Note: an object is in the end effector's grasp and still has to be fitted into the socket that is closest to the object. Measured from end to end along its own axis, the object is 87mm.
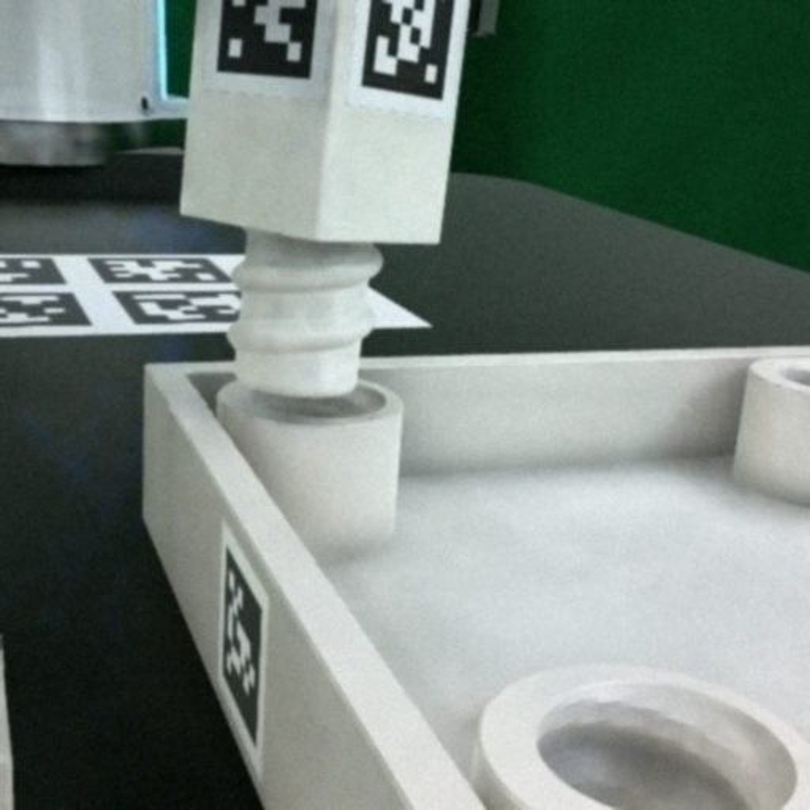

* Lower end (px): (294, 385)
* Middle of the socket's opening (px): (318, 397)
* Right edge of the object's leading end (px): (355, 391)
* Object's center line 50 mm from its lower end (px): (326, 74)
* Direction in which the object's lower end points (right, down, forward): [-0.12, 0.97, 0.21]
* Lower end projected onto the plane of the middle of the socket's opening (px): (293, 414)
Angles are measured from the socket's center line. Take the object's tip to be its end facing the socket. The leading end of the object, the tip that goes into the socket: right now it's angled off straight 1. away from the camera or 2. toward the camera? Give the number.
2
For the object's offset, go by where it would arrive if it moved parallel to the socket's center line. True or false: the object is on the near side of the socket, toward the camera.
True
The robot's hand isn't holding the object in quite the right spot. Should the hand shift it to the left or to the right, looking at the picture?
It should shift it to the right.
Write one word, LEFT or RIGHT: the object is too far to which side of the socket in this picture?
LEFT
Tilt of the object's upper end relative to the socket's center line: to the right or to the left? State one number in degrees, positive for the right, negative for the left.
3
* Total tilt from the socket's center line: 6°
